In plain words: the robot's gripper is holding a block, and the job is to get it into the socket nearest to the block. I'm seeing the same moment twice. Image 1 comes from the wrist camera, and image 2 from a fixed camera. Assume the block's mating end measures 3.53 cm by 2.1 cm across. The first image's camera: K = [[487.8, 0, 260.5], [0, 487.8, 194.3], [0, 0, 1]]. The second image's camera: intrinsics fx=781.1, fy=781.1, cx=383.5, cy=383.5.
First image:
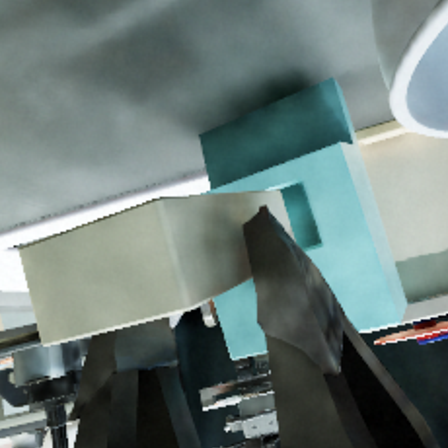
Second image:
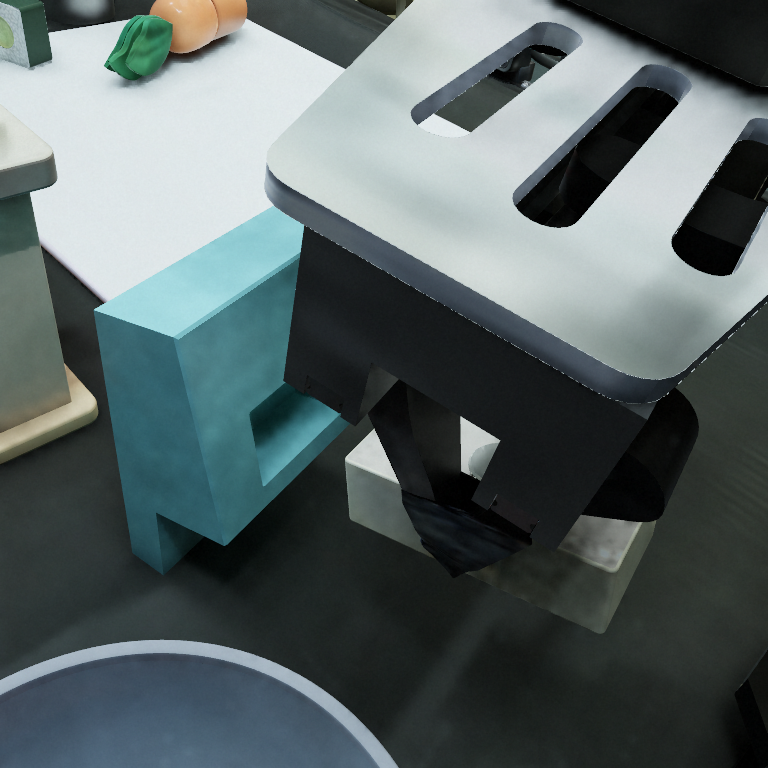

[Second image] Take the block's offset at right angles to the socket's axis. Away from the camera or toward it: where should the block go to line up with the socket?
Away from it
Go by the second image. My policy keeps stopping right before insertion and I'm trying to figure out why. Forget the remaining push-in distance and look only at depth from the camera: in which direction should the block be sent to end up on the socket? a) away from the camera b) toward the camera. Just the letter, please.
a
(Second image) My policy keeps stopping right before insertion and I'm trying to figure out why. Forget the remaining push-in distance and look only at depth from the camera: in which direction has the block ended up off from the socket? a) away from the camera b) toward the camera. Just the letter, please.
b
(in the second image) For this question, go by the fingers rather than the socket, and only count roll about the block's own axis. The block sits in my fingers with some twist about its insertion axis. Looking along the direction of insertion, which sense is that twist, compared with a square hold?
Clockwise
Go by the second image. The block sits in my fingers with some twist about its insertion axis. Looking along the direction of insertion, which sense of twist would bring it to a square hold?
Counterclockwise
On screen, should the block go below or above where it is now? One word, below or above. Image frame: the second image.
above
